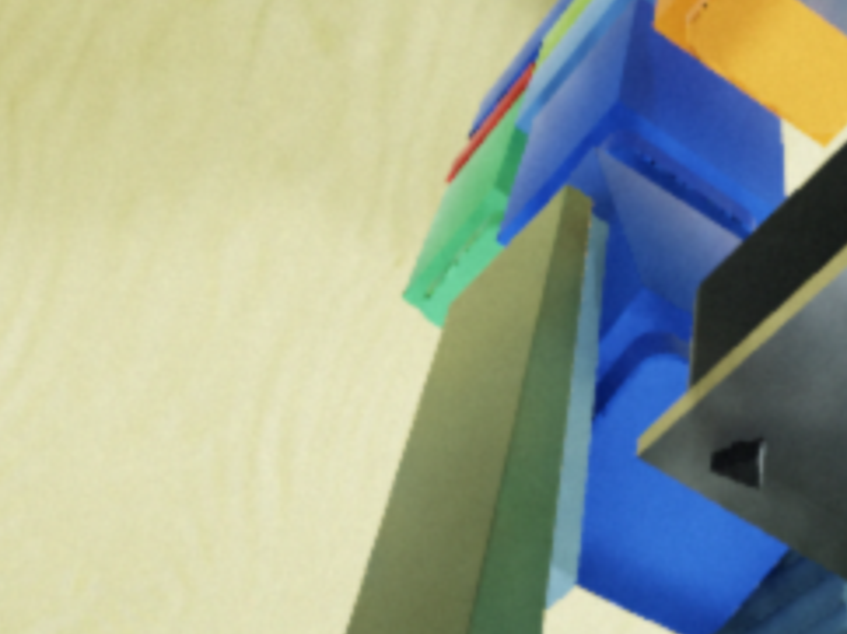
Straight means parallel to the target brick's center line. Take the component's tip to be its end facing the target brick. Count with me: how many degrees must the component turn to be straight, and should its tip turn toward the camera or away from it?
11 degrees, toward the camera.

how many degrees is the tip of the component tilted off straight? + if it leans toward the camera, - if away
-11°

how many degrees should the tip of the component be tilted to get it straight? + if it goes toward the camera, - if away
+11°

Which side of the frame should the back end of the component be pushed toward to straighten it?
Left

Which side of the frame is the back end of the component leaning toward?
Right

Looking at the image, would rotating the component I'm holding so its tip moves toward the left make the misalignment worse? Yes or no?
Yes

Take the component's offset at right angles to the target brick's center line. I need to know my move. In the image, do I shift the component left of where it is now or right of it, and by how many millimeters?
Right of it, 1 mm

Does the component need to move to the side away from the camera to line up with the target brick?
Yes

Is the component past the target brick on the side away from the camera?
No
